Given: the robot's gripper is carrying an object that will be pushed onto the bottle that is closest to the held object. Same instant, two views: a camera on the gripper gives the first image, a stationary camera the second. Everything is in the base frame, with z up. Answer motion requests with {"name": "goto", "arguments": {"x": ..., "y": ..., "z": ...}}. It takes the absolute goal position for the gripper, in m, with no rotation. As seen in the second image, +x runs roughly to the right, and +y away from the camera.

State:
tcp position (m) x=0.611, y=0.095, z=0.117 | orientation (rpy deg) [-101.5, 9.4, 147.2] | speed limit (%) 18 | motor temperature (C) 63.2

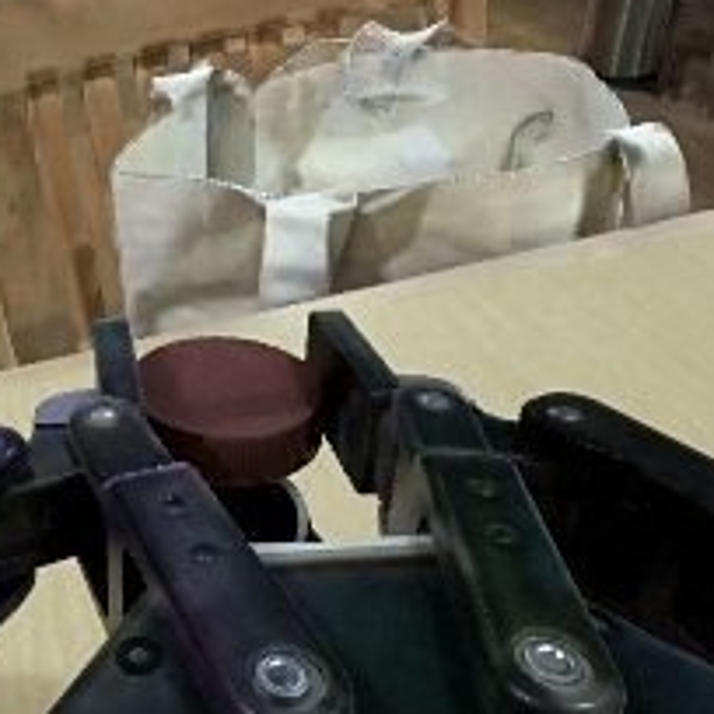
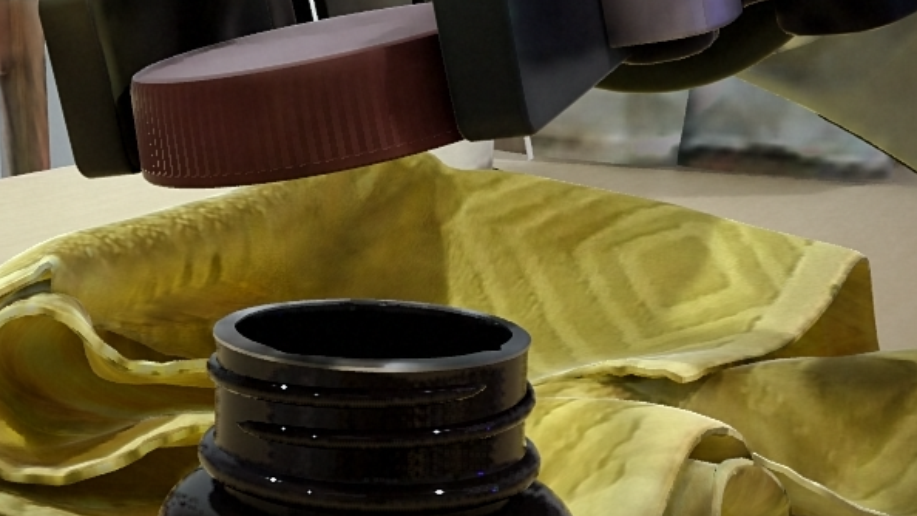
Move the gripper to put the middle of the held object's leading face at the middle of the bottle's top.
{"name": "goto", "arguments": {"x": 0.616, "y": 0.099, "z": 0.095}}

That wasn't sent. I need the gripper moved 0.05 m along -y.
{"name": "goto", "arguments": {"x": 0.611, "y": 0.045, "z": 0.117}}
